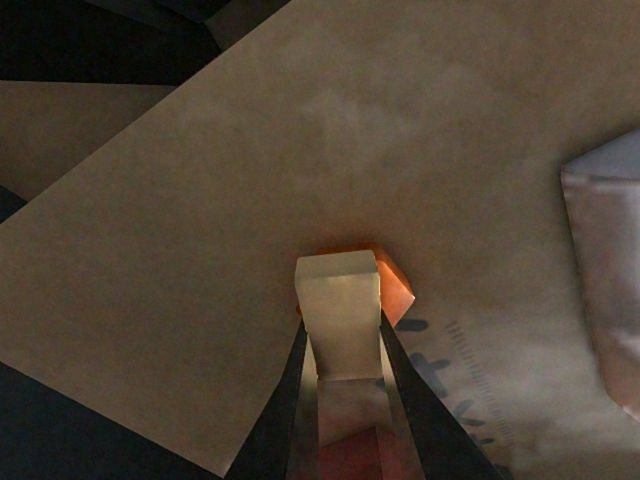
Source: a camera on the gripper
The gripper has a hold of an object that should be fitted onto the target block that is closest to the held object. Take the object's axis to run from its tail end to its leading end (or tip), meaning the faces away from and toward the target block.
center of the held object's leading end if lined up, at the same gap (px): (354, 310)
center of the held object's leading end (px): (342, 307)
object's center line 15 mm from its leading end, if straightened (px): (344, 336)
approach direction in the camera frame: [0.02, -0.51, 0.86]
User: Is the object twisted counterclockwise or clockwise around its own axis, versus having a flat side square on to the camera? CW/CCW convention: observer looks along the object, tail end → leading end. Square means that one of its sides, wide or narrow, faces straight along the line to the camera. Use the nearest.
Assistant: counterclockwise
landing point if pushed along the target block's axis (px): (341, 302)
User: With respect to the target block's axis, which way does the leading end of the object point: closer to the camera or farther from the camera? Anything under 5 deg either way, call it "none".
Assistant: none
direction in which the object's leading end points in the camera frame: [0.02, -0.49, 0.87]
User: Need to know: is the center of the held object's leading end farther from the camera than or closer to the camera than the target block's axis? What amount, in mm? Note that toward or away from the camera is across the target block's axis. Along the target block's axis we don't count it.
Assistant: closer, 2.4 mm
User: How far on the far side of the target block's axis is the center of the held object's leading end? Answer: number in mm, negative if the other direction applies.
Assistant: -2.4
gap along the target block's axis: 3.0 mm
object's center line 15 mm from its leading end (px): (344, 335)
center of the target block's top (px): (353, 305)
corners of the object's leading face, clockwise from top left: (297, 256), (372, 247), (377, 348), (318, 353)
